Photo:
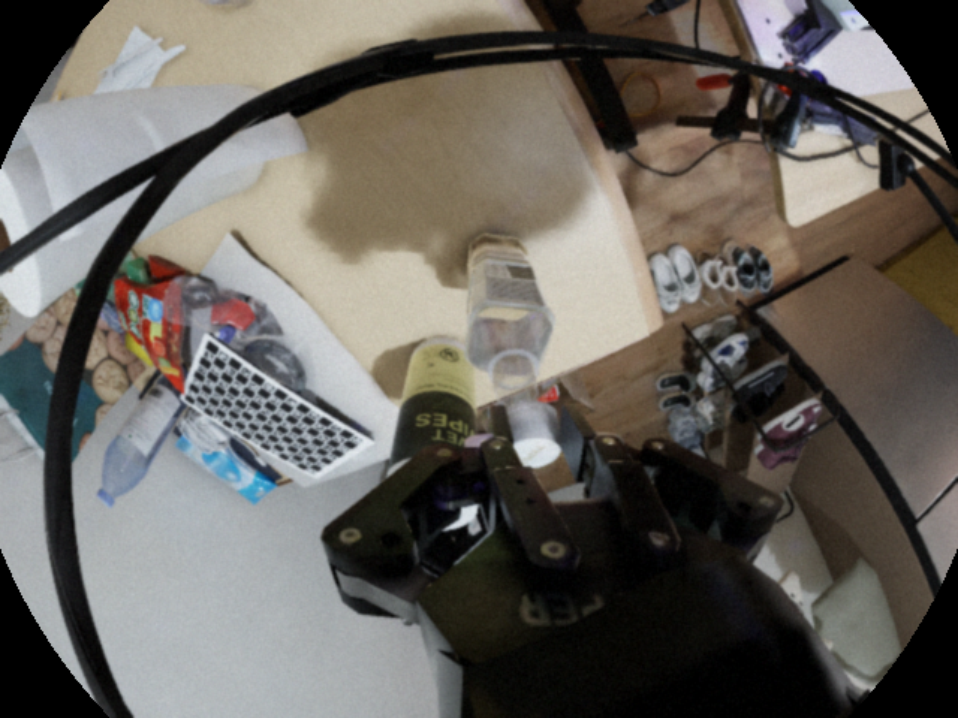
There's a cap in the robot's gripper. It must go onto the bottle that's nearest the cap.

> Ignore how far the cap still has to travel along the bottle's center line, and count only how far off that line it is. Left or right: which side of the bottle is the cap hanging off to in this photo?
right

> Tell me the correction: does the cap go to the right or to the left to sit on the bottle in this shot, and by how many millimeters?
To the left, 3 millimeters

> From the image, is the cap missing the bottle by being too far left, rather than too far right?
No

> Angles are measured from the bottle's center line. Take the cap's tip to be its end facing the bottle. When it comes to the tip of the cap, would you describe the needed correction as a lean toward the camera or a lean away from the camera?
Away

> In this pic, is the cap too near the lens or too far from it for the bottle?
Too near

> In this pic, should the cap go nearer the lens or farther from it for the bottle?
Farther

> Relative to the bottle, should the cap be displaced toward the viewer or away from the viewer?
Away from the viewer
